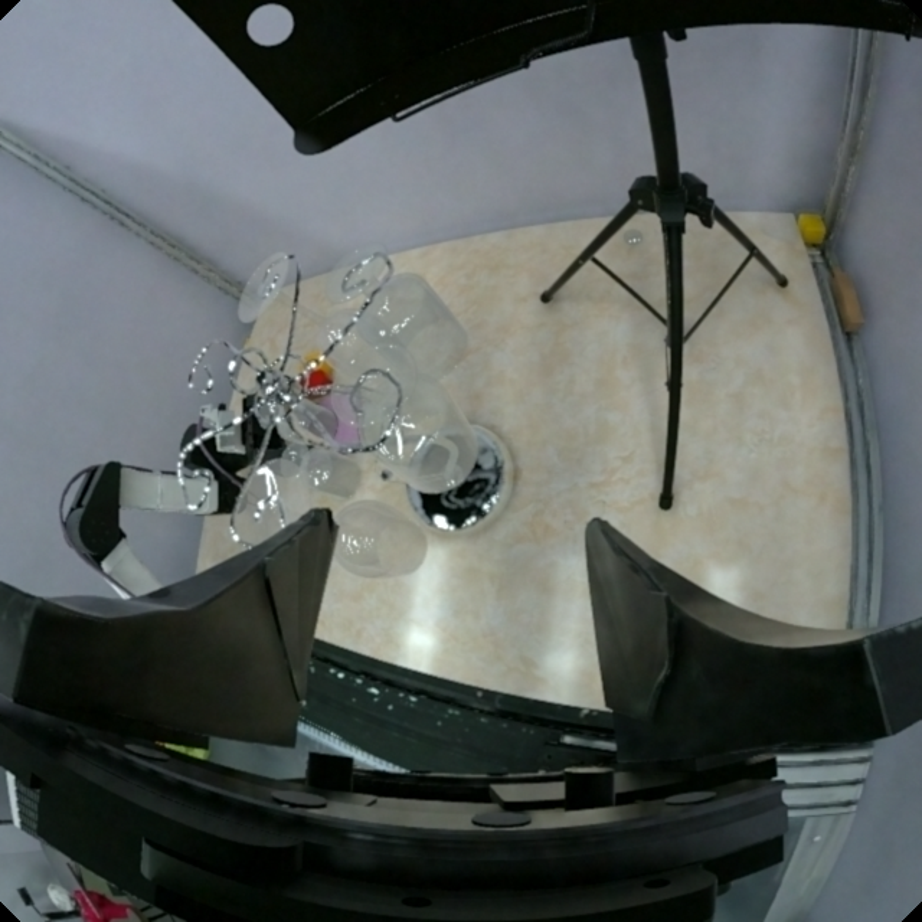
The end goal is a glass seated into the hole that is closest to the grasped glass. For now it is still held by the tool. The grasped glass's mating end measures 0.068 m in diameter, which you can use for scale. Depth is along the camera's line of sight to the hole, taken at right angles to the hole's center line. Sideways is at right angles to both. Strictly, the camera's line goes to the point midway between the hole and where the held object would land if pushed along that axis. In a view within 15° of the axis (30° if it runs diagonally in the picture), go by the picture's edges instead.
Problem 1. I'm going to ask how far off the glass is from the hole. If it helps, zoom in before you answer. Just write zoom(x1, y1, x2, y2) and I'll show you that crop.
zoom(220, 330, 370, 480)
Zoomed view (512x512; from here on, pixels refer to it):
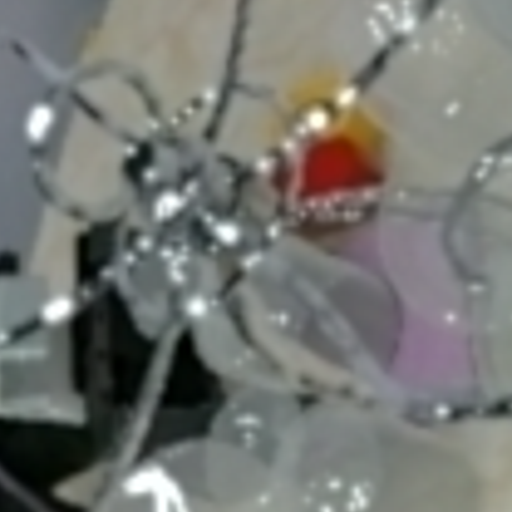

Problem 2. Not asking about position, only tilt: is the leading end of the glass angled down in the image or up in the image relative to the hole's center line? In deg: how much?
up, 3 deg

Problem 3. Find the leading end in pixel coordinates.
(345, 339)

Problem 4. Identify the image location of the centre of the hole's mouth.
(347, 340)

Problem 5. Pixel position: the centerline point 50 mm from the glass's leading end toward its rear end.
(272, 311)

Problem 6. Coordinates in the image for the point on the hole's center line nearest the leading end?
(344, 339)

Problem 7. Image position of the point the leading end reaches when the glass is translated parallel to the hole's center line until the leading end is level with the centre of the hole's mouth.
(347, 340)
